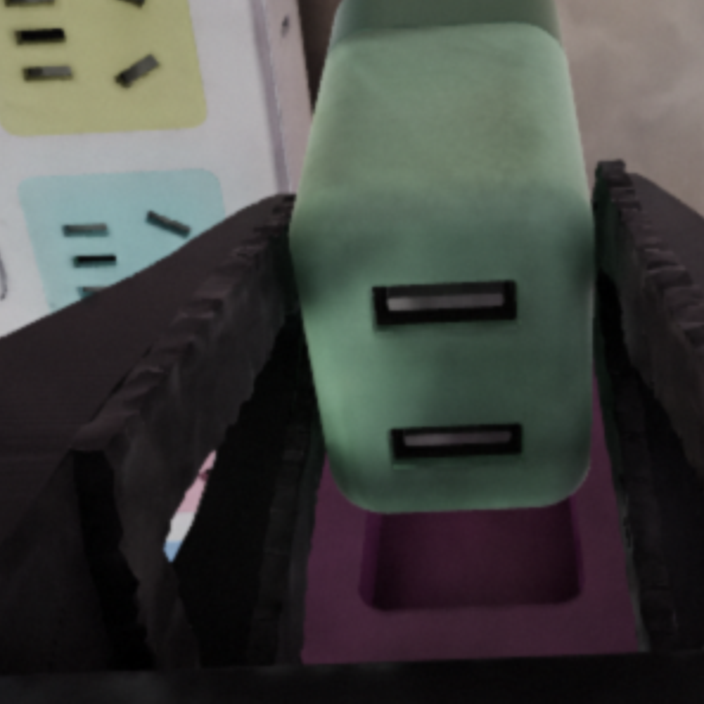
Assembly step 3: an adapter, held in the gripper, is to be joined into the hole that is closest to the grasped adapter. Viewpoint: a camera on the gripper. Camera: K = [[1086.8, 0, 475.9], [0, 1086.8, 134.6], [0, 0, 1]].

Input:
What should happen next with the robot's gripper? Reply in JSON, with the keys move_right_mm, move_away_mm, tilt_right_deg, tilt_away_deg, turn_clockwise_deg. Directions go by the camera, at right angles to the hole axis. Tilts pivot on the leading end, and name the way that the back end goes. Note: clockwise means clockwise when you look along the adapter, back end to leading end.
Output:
{"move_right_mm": 0.0, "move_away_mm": 10.3, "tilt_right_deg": 0, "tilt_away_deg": 7, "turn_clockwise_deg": 0}
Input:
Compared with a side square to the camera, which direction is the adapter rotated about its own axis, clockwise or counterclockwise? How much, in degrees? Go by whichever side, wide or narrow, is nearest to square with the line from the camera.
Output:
3° clockwise
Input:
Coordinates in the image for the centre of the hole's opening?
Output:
(471, 470)
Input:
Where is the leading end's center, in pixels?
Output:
(463, 364)
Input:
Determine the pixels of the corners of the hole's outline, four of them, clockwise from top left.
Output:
(383, 370), (559, 361), (587, 602), (355, 612)
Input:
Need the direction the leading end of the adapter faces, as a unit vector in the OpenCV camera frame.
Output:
[0.05, 0.84, 0.54]
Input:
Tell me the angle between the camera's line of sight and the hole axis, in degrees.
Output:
47
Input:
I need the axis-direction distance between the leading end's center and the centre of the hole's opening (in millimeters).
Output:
26.3
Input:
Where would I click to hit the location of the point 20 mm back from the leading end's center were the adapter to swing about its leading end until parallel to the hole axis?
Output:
(452, 222)
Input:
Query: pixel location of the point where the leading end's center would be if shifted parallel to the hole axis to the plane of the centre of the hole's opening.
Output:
(475, 525)
